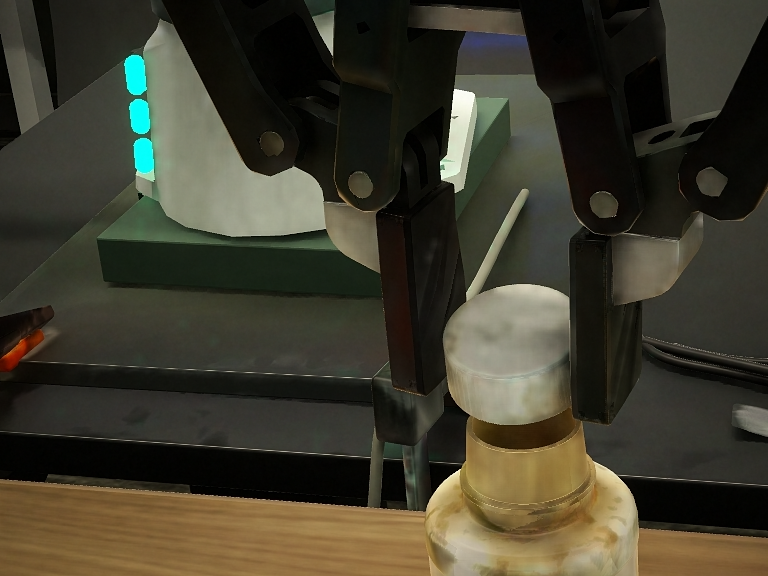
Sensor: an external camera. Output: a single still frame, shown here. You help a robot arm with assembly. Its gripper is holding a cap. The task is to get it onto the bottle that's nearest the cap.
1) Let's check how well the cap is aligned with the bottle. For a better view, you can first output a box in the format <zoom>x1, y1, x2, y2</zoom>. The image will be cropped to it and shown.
<zoom>430, 280, 640, 490</zoom>
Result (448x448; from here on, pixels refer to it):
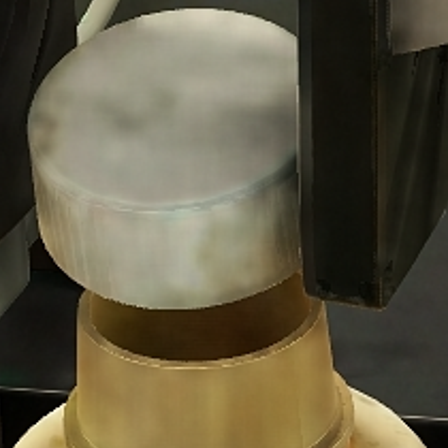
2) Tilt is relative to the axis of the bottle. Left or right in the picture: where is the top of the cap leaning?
Left
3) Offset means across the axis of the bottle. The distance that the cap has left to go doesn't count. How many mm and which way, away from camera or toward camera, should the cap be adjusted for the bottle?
2 mm toward the camera.
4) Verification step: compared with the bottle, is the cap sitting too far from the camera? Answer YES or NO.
YES
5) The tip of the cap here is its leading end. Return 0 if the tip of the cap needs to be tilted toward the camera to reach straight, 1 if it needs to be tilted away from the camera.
0
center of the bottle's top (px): [200, 301]
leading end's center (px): [192, 202]
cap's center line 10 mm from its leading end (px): [178, 119]
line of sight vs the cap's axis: 47°
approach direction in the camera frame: [0.10, 0.90, 0.42]
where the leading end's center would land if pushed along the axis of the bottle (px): [199, 291]
